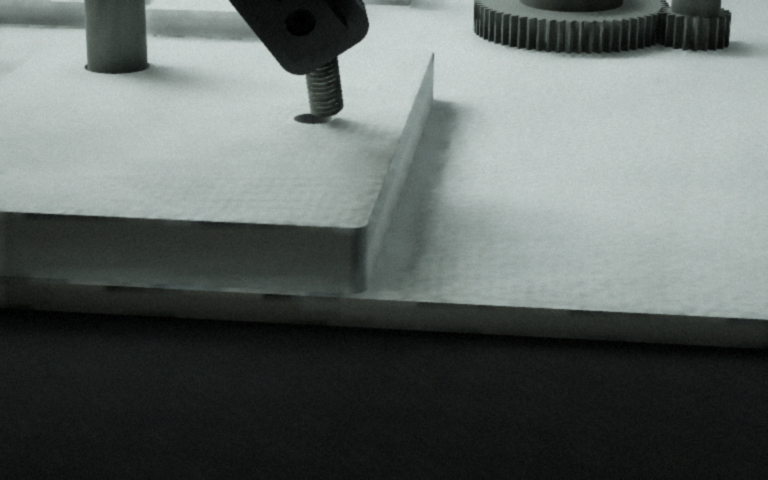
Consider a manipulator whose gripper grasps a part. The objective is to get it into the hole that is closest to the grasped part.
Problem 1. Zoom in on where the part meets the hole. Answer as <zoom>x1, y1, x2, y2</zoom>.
<zoom>260, 10, 390, 140</zoom>
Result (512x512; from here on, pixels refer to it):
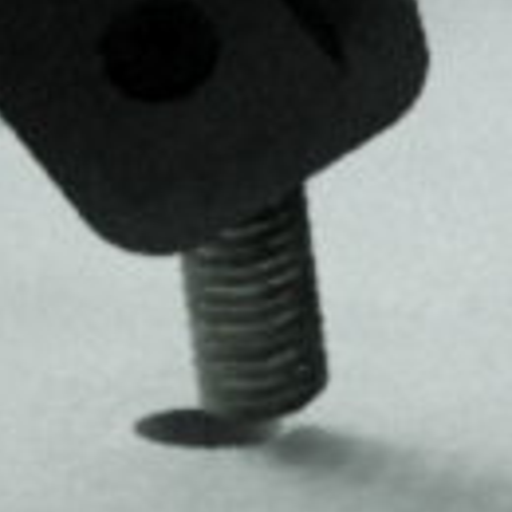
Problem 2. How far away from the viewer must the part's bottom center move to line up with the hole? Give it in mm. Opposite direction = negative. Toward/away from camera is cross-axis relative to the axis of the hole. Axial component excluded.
+1.3
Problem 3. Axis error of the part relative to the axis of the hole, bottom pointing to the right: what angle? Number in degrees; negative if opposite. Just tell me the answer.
+6.5
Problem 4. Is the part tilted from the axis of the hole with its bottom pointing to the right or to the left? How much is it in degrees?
6.5° right
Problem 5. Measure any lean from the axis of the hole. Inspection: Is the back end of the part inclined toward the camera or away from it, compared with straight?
The back end is inclined 15.3° toward the camera.
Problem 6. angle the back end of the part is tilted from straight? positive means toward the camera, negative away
+15.3°
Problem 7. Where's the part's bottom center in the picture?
(264, 389)
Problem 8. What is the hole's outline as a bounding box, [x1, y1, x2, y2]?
[135, 406, 286, 446]
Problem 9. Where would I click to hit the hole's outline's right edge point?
(287, 426)
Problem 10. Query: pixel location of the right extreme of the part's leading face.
(331, 382)
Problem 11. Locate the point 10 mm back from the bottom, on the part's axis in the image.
(244, 242)
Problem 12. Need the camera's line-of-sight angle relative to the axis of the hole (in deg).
74.5
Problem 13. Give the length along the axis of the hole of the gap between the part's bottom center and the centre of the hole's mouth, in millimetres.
2.6
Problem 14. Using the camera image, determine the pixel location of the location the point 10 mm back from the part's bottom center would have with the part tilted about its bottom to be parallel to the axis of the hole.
(263, 224)
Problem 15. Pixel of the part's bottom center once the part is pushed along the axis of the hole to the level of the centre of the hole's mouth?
(264, 431)
